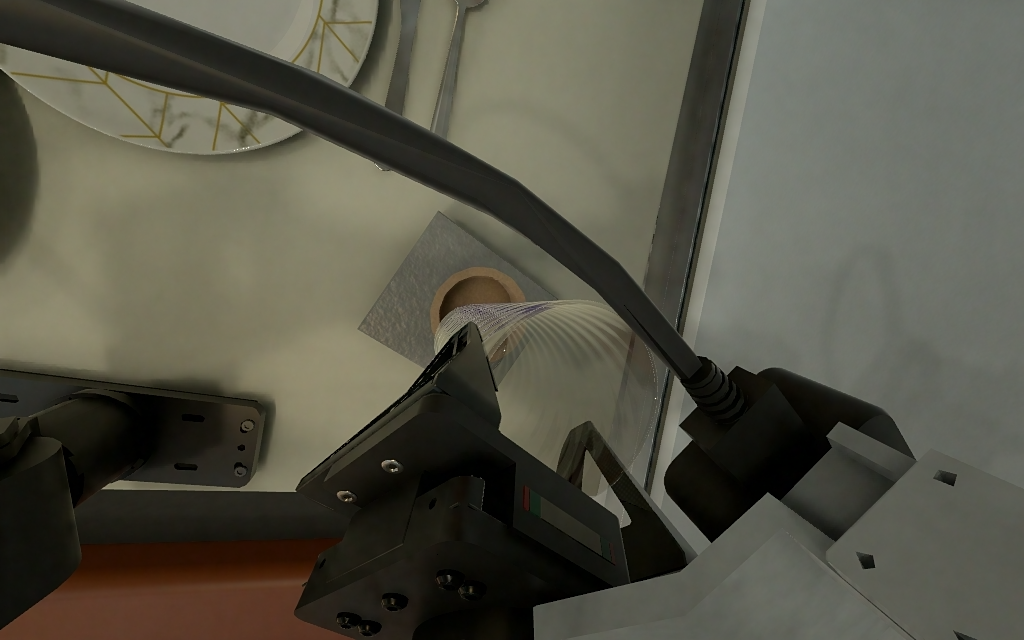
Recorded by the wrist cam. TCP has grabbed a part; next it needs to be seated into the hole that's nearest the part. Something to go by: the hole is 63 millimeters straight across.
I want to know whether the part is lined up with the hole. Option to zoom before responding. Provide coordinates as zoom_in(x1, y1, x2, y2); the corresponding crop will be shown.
zoom_in(380, 250, 650, 520)
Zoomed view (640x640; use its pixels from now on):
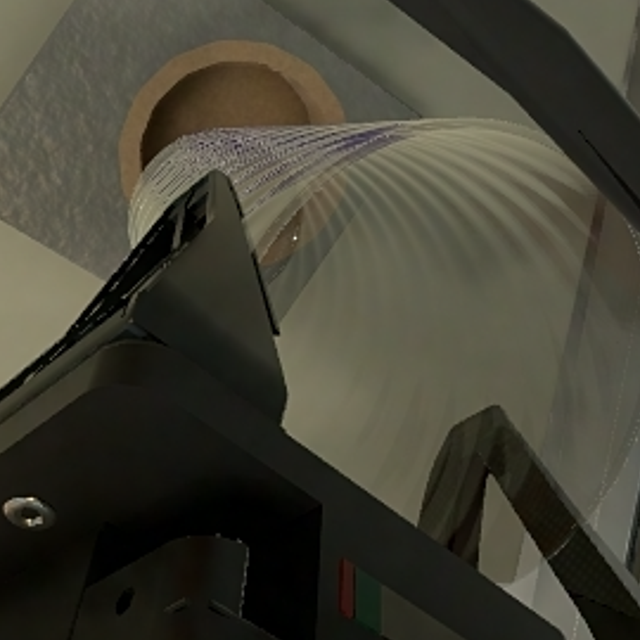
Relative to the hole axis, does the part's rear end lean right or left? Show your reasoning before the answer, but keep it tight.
Leading end at (217, 217)
50 mm back along its center line: (267, 249)
If it were straight, that would be at (240, 259)
The difference has a component of 27.4 px right
At about 3.72 px/mm, that's 27.4 / 3.72 = 7.4 mm
Its rear end leans asin(7.4 / 50) = 9° that way, so its leading end points left
Answer: Right
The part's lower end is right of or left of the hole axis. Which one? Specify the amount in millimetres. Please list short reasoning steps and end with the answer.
Leading end at (217, 217), hole at (238, 157)
Gap along the axis ≈ 7.0 mm
Pushed straight in, it lands at (214, 212)
Its miss has a component of 24.2 px left
Scale that way ≈ 3.05 px/mm
Offset = 24.2 / 3.05 = 7.9 mm
Answer: Left, 7.9 mm
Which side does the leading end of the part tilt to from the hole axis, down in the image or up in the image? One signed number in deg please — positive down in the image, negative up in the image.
2
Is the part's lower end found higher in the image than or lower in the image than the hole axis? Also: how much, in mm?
Lower, 18.0 mm
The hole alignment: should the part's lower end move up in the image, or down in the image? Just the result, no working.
Up
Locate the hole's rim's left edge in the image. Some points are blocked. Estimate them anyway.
(139, 161)
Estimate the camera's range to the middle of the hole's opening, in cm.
28.9 cm
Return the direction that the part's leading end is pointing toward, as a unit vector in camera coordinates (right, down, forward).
[-0.37, -0.12, 0.92]
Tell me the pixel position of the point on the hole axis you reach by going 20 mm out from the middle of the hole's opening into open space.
(247, 168)
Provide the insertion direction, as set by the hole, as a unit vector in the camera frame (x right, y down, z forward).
[-0.22, -0.17, 0.96]
